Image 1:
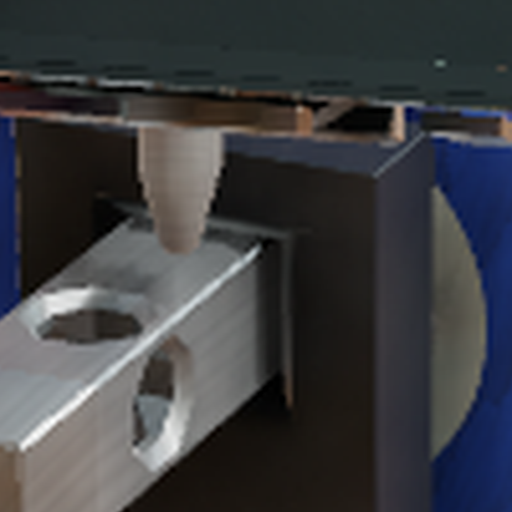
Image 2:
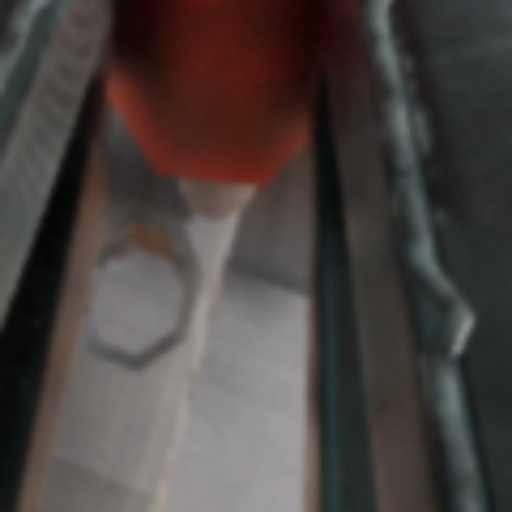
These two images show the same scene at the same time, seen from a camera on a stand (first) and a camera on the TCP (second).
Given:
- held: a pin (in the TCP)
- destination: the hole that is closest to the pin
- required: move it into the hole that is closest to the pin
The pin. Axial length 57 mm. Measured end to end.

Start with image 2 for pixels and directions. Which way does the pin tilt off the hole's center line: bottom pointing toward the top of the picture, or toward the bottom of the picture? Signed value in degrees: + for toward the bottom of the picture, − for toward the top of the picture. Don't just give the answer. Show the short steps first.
Bottom at (215, 201)
30 mm back along its center line: (226, 21)
If it were straight, that would be at (224, 76)
The difference has a component of 55.9 px toward the top of the picture
At about 19.31 px/mm, that's 55.9 / 19.31 = 2.9 mm
Its top leans asin(2.9 / 30) = 6° that way, so its bottom points toward the bottom of the picture
So: 6
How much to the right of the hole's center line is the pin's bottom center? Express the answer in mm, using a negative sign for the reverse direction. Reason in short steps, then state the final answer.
Bottom at (215, 201), hole at (136, 282)
Gap along the axis ≈ 3.4 mm
Pushed straight in, it lands at (215, 213)
Its miss has a component of 75.3 px to the right
Scale that way ≈ 13.65 px/mm
Offset = 75.3 / 13.65 = 5.5 mm
So: 5.5
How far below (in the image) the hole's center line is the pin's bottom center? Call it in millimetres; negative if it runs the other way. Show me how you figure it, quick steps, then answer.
Bottom at (215, 201), hole at (136, 282)
Gap along the axis ≈ 3.4 mm
Pushed straight in, it lands at (215, 213)
Its miss has a component of 70.1 px toward the top of the picture
Scale that way ≈ 17.36 px/mm
Offset = 70.1 / 17.36 = 4.0 mm
So: -4.0
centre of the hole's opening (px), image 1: (89, 316)
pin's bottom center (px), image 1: (179, 250)
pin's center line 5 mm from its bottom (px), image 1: (179, 180)
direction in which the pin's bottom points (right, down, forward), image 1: [-0.01, 0.92, 0.39]
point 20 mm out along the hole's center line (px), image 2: (130, 215)
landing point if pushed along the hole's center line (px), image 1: (180, 297)
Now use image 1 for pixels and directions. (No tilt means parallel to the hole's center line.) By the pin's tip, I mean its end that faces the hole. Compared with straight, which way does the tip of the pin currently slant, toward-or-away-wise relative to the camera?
Toward the camera
